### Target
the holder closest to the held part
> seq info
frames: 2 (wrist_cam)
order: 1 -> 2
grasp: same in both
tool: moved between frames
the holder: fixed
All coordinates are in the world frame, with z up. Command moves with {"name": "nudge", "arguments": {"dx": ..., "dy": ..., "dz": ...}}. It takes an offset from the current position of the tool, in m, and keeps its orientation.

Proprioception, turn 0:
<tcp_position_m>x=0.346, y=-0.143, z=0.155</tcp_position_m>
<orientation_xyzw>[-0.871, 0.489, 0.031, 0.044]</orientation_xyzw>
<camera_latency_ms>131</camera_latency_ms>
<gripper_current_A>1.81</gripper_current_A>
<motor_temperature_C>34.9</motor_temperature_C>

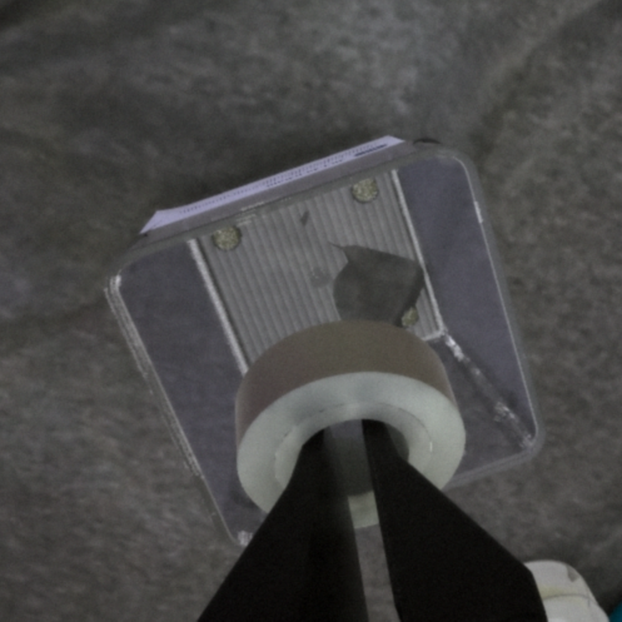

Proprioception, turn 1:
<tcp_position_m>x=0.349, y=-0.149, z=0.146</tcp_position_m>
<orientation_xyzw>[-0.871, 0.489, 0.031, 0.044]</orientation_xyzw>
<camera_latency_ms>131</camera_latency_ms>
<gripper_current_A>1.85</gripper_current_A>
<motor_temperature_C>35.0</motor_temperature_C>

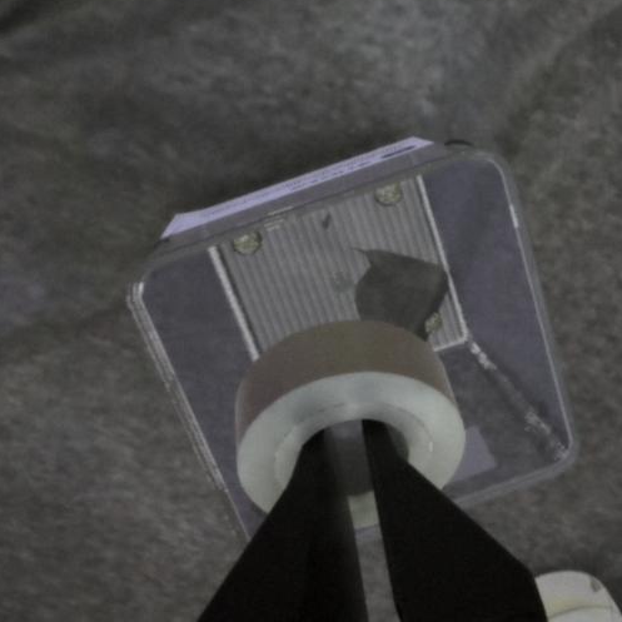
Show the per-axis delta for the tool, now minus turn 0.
x=0.003, y=-0.006, z=-0.009
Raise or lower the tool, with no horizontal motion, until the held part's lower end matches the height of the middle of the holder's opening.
{"name": "nudge", "arguments": {"dx": 0.000, "dy": 0.000, "dz": -0.011}}
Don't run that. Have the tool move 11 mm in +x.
{"name": "nudge", "arguments": {"dx": 0.011, "dy": 0.000, "dz": 0.000}}
